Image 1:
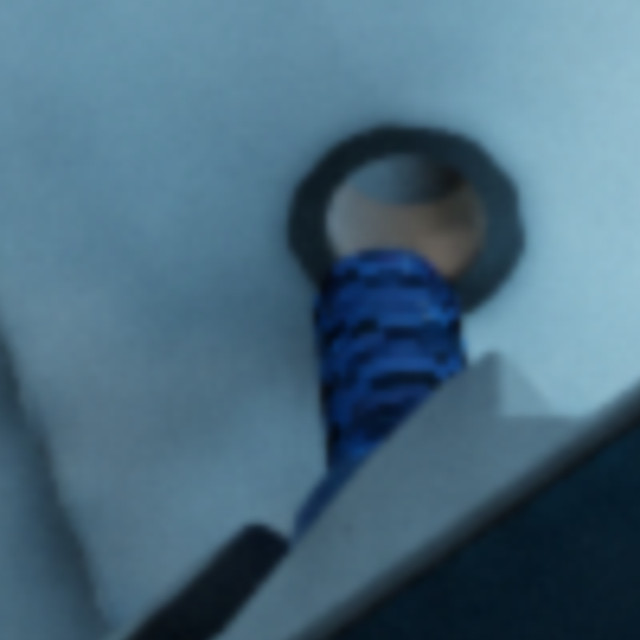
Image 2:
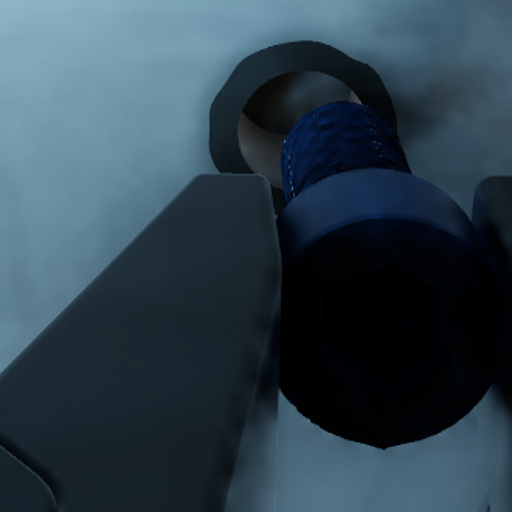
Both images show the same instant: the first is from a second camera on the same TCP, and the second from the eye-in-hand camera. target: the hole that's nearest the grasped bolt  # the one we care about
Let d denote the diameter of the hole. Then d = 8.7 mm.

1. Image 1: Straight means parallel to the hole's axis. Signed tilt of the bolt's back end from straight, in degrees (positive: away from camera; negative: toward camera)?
+3°
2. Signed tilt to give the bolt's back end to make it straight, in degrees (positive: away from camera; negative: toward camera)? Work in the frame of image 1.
-3°
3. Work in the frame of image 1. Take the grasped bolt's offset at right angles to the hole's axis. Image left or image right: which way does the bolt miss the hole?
Image left
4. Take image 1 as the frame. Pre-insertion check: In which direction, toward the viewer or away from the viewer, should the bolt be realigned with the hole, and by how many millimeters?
Toward the viewer, 1.7 mm
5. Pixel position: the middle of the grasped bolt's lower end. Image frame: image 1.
(385, 308)
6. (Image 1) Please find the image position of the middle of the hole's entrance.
(406, 226)
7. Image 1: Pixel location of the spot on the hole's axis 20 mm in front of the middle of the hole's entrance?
(408, 428)
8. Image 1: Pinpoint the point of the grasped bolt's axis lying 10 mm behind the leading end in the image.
(399, 420)
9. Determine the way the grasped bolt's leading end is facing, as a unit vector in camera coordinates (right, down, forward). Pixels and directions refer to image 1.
[-0.03, -0.38, 0.93]
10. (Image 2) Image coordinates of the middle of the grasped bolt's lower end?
(341, 158)
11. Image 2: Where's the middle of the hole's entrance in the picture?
(303, 131)
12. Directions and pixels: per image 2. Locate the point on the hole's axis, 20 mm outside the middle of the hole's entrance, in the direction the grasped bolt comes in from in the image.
(330, 267)
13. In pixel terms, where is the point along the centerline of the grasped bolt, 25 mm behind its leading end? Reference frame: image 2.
(380, 311)
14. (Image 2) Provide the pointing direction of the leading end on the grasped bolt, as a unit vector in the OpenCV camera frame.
[0.01, -0.14, 0.99]
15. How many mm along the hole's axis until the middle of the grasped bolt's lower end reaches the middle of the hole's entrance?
5.7 mm
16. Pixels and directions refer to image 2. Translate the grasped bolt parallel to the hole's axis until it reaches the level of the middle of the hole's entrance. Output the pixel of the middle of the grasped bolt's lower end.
(332, 123)
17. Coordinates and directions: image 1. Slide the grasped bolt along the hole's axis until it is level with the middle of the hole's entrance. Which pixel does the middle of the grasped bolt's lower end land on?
(385, 253)
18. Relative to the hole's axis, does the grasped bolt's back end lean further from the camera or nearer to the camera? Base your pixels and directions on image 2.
Nearer
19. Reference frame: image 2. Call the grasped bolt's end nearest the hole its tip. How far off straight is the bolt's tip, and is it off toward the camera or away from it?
5°, away from the camera
